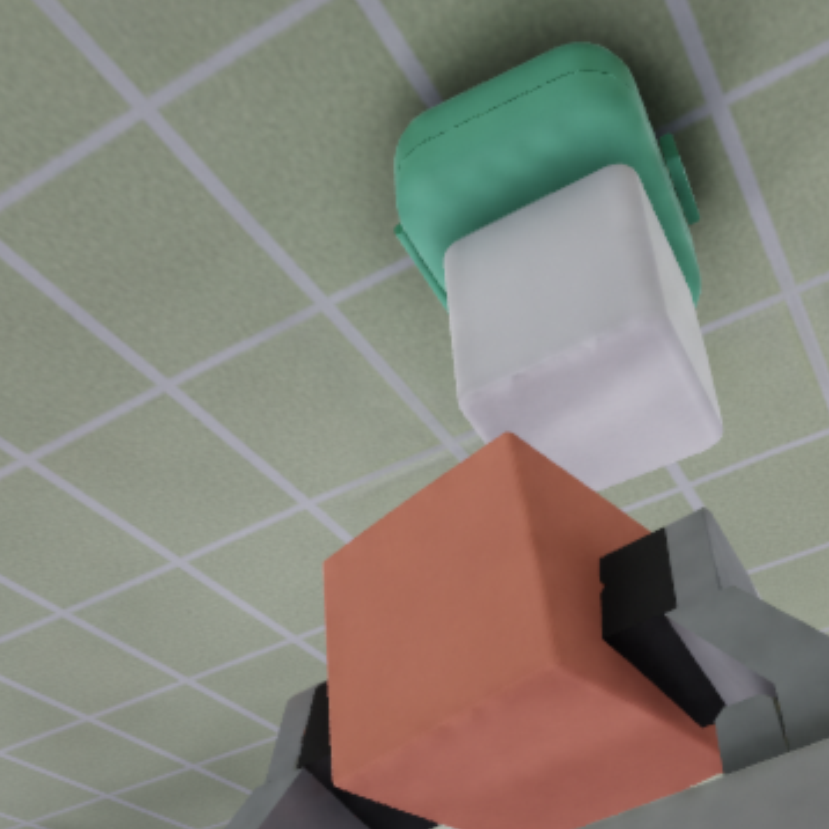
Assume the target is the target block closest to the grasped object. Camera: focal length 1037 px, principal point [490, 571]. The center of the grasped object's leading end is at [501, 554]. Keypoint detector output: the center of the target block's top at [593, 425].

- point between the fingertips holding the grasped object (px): [515, 634]
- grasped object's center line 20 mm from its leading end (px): [518, 678]
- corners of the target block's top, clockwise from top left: [444, 403], [663, 308], [731, 445], [538, 517]
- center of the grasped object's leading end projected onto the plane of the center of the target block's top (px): [486, 431]

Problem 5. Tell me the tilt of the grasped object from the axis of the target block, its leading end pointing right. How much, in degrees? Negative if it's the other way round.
-1

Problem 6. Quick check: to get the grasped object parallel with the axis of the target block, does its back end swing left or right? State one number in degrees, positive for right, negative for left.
-1

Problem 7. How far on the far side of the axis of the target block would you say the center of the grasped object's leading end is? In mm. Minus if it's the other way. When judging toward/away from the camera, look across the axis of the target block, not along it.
-2.6

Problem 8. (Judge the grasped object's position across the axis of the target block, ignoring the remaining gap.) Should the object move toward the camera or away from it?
away

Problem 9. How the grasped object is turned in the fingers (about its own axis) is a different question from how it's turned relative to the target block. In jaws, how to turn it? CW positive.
+12°

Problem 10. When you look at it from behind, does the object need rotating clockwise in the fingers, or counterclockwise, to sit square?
clockwise

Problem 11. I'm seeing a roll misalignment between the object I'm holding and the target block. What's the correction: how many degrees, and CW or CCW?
16° CW

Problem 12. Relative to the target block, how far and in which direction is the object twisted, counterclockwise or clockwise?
It's twisted 16° counterclockwise.

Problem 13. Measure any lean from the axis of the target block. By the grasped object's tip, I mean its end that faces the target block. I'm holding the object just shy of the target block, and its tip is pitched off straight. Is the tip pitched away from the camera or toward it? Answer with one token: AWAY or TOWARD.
AWAY

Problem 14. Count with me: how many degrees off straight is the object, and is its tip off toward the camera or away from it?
4 degrees, away from the camera.
